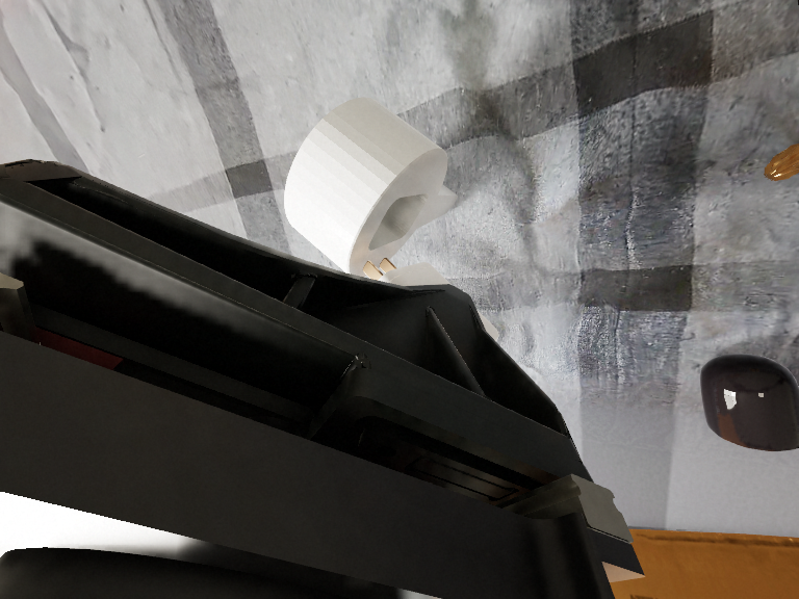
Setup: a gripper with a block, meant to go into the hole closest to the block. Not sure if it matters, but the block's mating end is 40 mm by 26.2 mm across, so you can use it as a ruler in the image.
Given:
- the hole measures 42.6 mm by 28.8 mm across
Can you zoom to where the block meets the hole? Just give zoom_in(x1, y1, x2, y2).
zoom_in(230, 170, 490, 430)
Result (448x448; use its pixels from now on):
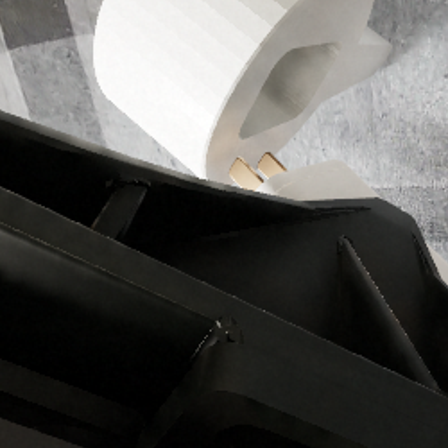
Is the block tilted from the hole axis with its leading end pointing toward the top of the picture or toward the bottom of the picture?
Up
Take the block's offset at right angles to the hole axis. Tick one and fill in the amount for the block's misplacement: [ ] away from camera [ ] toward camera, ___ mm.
Toward camera, 7.4 mm
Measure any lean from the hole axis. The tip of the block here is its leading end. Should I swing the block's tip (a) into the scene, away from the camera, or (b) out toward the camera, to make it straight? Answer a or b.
b
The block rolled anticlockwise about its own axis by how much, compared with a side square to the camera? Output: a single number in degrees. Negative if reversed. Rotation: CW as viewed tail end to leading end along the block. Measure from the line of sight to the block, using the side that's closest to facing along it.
32
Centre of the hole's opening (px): (293, 88)
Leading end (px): (248, 161)
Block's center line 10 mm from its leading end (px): (272, 186)
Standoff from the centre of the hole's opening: 4.9 mm
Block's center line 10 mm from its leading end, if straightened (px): (275, 184)
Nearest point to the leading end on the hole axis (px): (306, 99)
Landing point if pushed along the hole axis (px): (235, 149)
